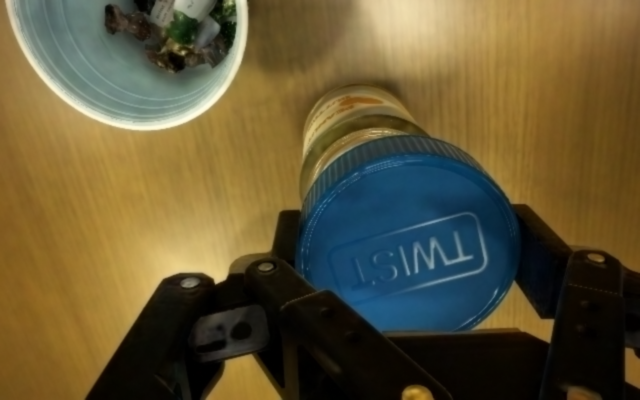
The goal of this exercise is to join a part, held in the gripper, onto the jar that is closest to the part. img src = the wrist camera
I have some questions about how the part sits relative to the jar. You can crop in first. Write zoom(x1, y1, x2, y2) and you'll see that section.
zoom(250, 0, 570, 320)
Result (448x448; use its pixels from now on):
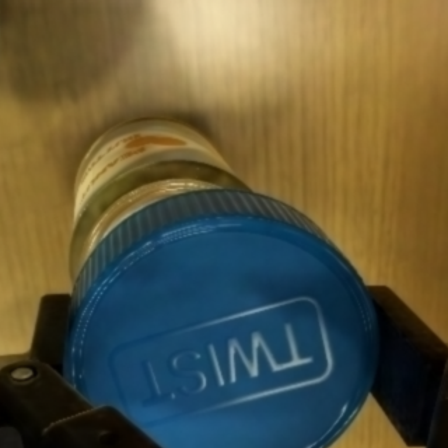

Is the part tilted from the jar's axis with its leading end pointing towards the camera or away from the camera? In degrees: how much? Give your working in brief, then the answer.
Leading end at [209, 327]
10 mm back along its center line: [215, 345]
If it were straight, that would be at [216, 345]
The difference has a component of 0.3 px towards the camera
At about 3.64 px/mm, that's 0.3 / 3.64 = 0.1 mm
Its tail end leans asin(0.1 / 10) = 1° that way, so its leading end points away from the camera
So: 1° away

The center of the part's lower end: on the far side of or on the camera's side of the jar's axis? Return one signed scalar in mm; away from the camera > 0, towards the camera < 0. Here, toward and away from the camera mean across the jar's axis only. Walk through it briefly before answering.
Leading end at [209, 327], jar at [180, 289]
Gap along the axis ≈ 48.9 mm
Pushed straight on, it lands at [184, 258]
Its miss has a component of 28.1 px towards the camera
Scale that way ≈ 2.83 px/mm
Offset = 28.1 / 2.83 = 9.9 mm
So: -9.9

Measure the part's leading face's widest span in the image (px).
288

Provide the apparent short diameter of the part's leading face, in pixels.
253

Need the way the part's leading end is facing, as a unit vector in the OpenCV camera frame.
[0.01, -0.38, 0.92]

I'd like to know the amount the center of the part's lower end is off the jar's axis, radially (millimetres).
10.8
